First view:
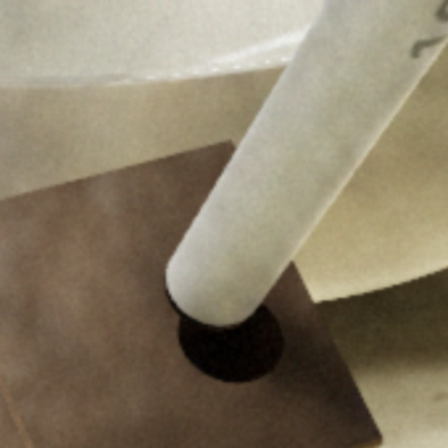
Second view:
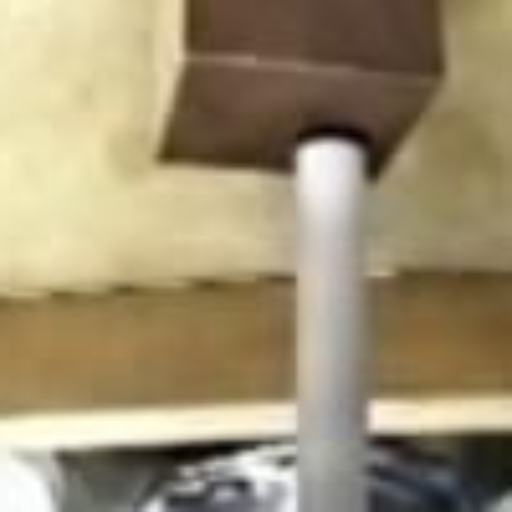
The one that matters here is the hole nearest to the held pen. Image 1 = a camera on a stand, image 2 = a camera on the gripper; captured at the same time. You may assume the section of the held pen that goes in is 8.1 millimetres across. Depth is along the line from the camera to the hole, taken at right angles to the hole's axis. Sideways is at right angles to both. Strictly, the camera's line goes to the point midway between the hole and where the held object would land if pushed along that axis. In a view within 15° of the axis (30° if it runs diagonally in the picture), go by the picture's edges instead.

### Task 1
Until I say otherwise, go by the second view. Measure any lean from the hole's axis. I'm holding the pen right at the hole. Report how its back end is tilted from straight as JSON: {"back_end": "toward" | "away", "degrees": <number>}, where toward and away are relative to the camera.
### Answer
{"back_end": "away", "degrees": 2}
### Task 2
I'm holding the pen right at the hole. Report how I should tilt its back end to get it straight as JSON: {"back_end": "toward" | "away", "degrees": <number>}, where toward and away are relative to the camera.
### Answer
{"back_end": "toward", "degrees": 2}
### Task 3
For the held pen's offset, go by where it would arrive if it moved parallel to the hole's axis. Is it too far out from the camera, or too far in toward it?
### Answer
Too far in toward the camera, 4 mm.
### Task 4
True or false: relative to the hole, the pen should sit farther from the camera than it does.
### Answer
True
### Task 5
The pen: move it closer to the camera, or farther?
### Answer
Farther
